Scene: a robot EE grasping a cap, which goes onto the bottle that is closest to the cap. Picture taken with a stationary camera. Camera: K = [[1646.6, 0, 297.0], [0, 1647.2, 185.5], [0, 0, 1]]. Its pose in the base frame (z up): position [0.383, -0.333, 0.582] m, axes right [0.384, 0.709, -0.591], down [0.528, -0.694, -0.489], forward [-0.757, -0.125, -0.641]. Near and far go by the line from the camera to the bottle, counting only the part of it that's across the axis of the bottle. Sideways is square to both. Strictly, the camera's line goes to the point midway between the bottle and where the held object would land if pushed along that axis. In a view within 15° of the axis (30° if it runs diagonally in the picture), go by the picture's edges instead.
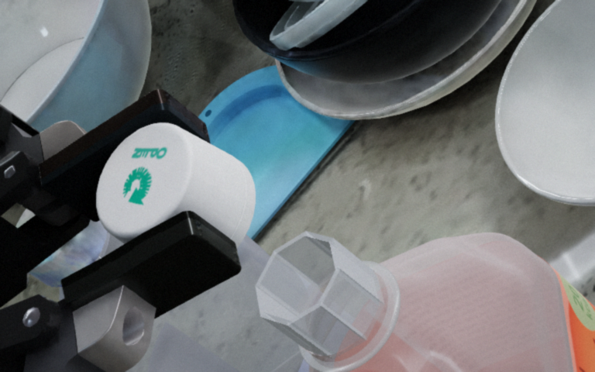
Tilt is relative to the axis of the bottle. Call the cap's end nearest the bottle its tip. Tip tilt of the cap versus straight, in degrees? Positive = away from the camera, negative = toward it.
+5°
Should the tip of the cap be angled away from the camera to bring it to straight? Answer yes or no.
no
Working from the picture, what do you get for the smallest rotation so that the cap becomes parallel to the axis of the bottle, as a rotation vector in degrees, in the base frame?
[-3, -6, 0]
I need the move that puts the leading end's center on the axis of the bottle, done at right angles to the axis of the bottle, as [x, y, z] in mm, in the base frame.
[4.0, 3.0, 0.0]
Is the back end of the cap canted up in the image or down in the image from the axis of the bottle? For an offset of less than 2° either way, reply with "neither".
Down
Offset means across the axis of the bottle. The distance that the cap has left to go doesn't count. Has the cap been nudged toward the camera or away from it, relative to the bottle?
Away from it
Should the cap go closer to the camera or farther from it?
Closer
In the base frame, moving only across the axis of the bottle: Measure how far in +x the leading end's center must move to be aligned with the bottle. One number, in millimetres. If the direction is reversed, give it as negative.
4.0
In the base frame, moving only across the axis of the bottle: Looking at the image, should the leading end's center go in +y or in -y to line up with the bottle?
+y
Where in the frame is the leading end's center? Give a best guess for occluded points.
[203, 216]
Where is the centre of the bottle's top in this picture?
[296, 277]
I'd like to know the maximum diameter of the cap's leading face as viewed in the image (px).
133
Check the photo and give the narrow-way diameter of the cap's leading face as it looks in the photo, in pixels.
91
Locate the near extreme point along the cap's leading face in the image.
[240, 245]
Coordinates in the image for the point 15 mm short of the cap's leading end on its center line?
[163, 192]
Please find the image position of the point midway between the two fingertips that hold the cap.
[203, 175]
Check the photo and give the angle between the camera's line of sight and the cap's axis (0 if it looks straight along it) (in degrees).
47
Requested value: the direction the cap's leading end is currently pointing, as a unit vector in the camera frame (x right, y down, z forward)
[0.58, 0.40, 0.71]
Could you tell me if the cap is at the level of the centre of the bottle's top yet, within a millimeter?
No
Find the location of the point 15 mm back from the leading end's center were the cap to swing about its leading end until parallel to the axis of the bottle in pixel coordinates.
[163, 186]
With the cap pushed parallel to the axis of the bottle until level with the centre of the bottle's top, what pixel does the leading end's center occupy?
[282, 277]
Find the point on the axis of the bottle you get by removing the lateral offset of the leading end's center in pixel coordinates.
[217, 217]
